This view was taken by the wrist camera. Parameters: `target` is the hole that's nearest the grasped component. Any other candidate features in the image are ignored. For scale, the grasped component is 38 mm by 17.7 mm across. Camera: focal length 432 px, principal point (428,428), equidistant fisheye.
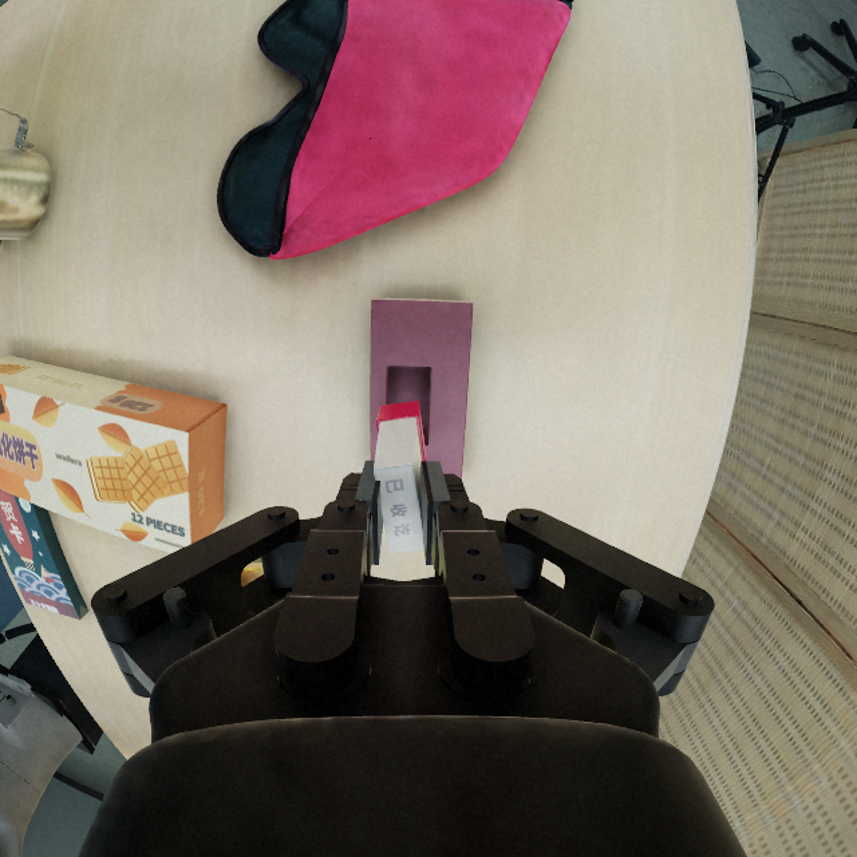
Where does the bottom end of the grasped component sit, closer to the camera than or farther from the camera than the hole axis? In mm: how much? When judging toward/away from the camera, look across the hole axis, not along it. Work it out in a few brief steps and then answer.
Leading end at (405,442), hole at (408,406)
Gap along the axis ≈ 33.3 mm
Pushed straight in, it lands at (406,419)
Its miss has a component of 12.9 px farther from the camera
Scale that way ≈ 1.79 px/mm
Offset = 12.9 / 1.79 = 7.2 mm
Answer: farther, 7.2 mm
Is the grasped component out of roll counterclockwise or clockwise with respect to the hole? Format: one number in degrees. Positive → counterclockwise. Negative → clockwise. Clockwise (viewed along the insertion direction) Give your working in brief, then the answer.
Across its leading end, its midline runs from (386,444) to (424,439)
Matched to the hole, that would run from (386,441) to (424,442)
So it's rolled about 9° counterclockwise
Answer: 9
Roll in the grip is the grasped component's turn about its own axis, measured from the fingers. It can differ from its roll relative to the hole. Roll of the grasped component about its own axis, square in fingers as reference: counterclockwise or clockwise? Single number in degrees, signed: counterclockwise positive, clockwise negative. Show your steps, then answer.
Across its leading end, its midline runs from (386,444) to (424,439)
Square in the fingers, that would run from (386,441) to (424,442)
So it's rolled about 9° counterclockwise
Answer: 9
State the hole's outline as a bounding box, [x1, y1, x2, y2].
[385, 365, 432, 445]
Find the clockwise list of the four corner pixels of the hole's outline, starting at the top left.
(386,365), (432,367), (428,445), (385,444)
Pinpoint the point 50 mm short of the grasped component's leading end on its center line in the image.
(401,491)
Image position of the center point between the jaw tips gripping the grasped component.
(402,493)
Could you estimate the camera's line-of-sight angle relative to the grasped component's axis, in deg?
21 deg
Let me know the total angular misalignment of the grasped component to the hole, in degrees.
1 deg
